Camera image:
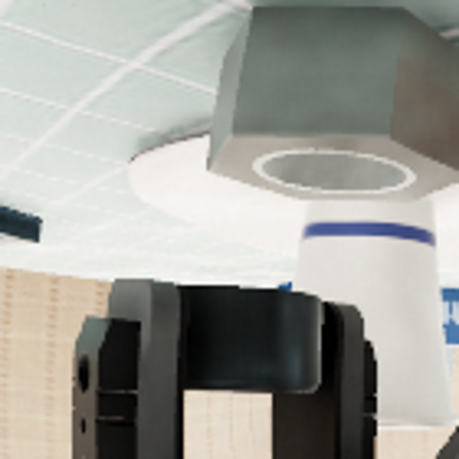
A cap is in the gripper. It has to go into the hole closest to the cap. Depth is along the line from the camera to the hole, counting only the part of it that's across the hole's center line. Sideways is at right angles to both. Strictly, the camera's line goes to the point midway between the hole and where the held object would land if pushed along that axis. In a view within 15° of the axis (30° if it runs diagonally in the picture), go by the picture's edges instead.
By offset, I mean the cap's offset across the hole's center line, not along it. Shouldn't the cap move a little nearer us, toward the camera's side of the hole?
No

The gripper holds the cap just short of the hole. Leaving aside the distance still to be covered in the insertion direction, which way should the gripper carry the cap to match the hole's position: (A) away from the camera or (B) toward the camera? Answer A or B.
A

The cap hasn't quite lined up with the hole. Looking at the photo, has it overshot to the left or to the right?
It has overshot to the left.

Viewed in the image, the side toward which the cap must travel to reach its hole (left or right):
Right

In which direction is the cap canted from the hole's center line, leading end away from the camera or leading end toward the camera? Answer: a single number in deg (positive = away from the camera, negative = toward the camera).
0

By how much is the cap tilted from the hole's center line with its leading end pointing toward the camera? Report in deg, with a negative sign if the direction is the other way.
0

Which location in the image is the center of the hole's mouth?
(334, 173)

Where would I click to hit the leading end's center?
(239, 294)

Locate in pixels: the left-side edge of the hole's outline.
(261, 167)

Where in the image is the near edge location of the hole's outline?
(340, 153)

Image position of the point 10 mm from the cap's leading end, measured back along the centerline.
(237, 352)

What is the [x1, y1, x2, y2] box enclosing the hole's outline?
[261, 152, 406, 191]

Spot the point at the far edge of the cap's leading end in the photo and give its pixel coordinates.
(243, 301)

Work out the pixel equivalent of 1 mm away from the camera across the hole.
1.2

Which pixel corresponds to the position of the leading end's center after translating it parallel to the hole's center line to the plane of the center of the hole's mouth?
(253, 141)

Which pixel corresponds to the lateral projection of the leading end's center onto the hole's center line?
(325, 306)
